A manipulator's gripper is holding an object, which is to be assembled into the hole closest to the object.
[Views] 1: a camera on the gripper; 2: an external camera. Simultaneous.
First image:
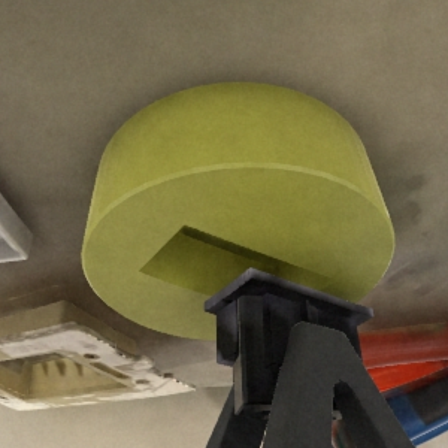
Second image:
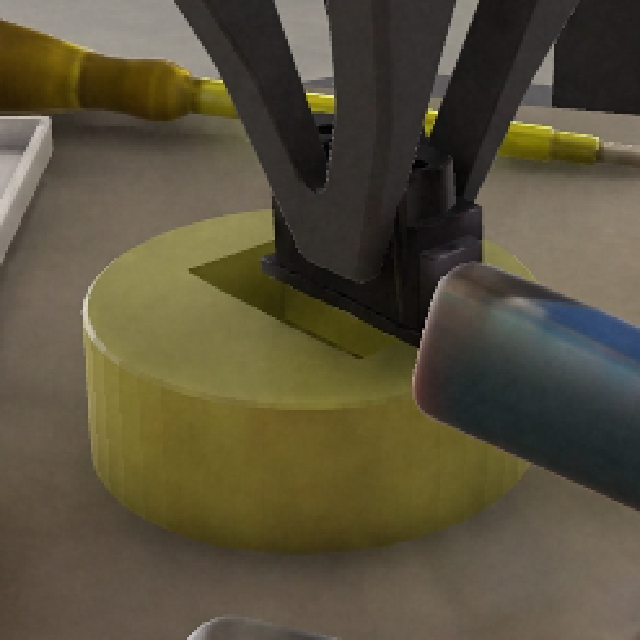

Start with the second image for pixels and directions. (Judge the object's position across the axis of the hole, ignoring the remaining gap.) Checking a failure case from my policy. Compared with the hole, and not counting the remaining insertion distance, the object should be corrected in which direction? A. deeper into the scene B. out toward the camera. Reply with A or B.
A
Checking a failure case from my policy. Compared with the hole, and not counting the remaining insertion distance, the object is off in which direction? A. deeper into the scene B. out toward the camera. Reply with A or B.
B
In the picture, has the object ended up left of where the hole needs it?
No
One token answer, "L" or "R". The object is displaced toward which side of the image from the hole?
R
